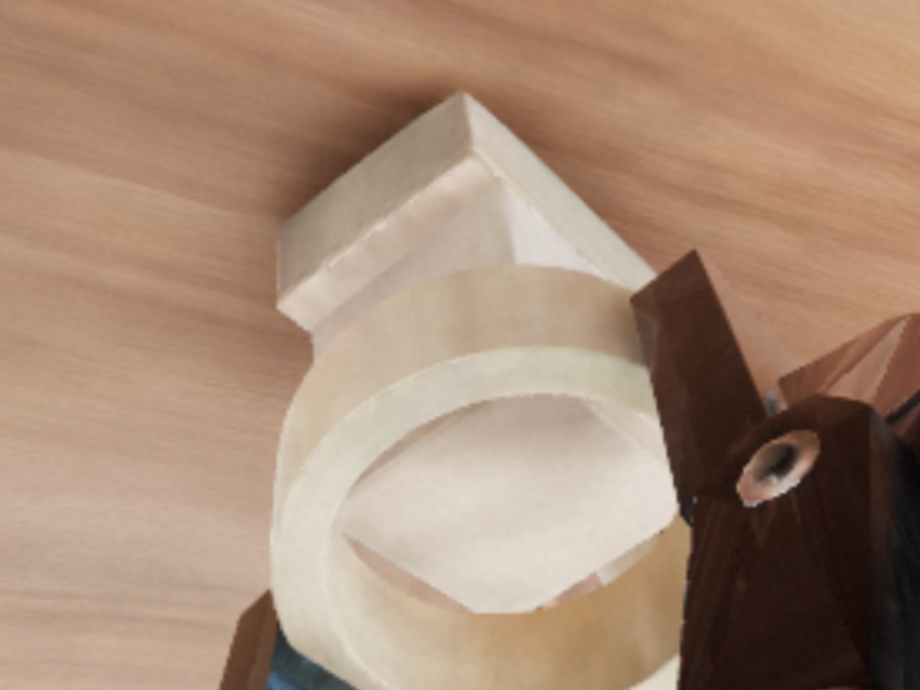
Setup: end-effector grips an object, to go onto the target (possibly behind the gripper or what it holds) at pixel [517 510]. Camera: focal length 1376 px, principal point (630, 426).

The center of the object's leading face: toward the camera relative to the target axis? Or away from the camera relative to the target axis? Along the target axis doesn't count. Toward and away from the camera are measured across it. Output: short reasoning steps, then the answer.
Leading end at (511, 467), target at (517, 510)
Gap along the axis ≈ 7.5 mm
Pushed straight on, it lands at (501, 409)
Its miss has a component of 102.7 px toward the camera
Scale that way ≈ 7.06 px/mm
Offset = 102.7 / 7.06 = 14.5 mm
=> toward
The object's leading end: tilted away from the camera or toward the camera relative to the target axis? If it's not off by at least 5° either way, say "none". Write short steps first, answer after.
If it were straight, the object would be seen about 47° from end-on
It's seen about 34° from end-on
Its rear end leans 47 - 34 = 13° toward the camera, so its leading end points away from the camera
=> away
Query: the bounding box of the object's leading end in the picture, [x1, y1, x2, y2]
[279, 260, 731, 641]
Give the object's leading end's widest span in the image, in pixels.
456 px
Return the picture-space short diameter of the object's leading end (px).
377 px
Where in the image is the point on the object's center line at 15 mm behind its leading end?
(530, 568)
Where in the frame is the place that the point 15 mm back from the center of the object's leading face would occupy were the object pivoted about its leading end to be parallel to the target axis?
(534, 598)
